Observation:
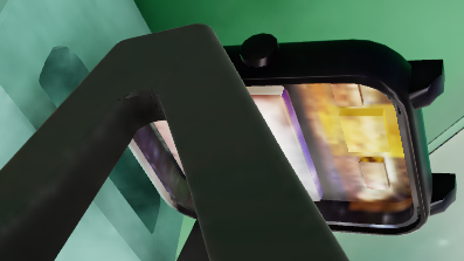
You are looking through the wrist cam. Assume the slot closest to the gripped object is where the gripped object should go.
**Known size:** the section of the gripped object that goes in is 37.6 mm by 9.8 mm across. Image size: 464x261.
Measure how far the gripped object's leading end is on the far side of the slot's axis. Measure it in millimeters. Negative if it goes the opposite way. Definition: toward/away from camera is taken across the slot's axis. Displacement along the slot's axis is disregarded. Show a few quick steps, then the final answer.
Leading end at (127, 138), slot at (110, 140)
Gap along the axis ≈ 2.2 mm
Pushed straight in, it lands at (116, 140)
Its miss has a component of 6.5 px further from the camera
Scale that way ≈ 2.9 px/mm
Offset = 6.5 / 2.9 = 2.2 mm
Answer: 2.2

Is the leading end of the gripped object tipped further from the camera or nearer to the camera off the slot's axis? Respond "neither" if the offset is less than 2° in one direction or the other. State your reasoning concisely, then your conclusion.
If it were straight, the gripped object would be seen about 62° from end-on
It's seen about 57° from end-on
Its rear end leans 62 - 57 = 5° nearer to the camera, so its leading end points further from the camera
Answer: further

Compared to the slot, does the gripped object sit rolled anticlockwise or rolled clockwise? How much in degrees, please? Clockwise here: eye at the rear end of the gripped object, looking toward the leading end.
anticlockwise, 3°

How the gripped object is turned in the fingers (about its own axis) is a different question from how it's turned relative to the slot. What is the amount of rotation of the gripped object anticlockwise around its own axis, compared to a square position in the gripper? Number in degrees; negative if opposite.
-1

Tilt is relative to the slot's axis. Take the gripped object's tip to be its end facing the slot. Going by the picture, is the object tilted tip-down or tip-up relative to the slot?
tip-up

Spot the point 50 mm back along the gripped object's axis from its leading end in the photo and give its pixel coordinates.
(434, 141)

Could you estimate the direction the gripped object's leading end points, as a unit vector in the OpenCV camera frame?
[-0.90, 0.00, 0.43]

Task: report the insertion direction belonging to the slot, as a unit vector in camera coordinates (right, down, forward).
[-0.92, 0.17, 0.36]
